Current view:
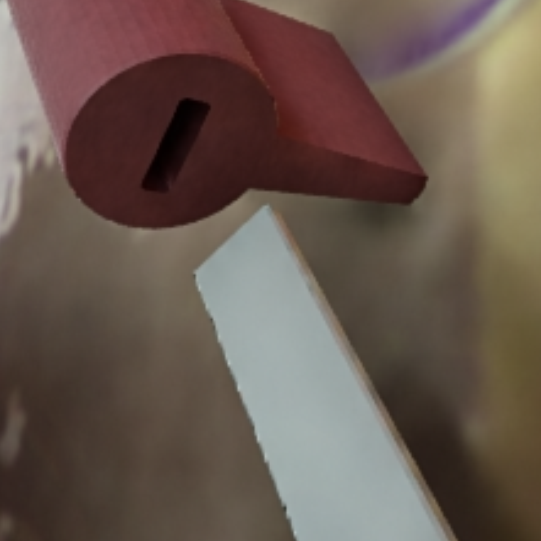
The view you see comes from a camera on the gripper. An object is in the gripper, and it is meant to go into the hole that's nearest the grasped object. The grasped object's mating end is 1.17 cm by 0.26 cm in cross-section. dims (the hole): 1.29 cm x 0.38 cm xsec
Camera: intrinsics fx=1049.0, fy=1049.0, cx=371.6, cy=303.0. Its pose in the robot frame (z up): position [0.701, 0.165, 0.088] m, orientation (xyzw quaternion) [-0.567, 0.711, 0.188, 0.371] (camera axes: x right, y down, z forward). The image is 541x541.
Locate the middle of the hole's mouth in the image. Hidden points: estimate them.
[175, 147]
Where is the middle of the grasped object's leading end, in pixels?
[235, 243]
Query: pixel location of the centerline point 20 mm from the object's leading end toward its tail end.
[286, 353]
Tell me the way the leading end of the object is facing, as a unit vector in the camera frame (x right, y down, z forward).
[-0.34, -0.57, 0.75]
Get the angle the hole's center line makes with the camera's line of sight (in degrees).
41
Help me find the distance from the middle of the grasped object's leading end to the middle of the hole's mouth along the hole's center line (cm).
1.06
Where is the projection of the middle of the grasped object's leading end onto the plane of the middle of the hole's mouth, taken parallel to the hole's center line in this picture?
[207, 182]
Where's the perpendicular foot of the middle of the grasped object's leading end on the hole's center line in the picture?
[202, 208]
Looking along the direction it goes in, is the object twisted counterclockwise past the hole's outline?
No.
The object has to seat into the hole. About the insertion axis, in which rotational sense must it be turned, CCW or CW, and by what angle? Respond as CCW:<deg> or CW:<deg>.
CCW:24
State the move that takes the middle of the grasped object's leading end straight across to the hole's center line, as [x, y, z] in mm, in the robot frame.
[1.6, -3.0, 6.2]
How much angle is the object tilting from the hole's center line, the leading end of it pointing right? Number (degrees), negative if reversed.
0
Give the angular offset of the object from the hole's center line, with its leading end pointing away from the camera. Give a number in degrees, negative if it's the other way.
11
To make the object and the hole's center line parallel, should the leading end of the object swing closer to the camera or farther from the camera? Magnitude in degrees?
11° closer
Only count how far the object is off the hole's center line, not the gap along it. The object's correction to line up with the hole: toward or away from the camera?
Toward
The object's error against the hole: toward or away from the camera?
Away
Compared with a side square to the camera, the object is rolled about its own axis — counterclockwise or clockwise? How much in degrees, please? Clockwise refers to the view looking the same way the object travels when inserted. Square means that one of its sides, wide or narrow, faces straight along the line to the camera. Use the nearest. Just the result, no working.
23° counterclockwise
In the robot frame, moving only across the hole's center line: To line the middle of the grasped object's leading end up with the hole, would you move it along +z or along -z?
+z
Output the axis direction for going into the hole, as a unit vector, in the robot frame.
[0.88, 0.47, 0.00]
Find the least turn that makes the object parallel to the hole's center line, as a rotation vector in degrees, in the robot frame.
[4, -8, -7]
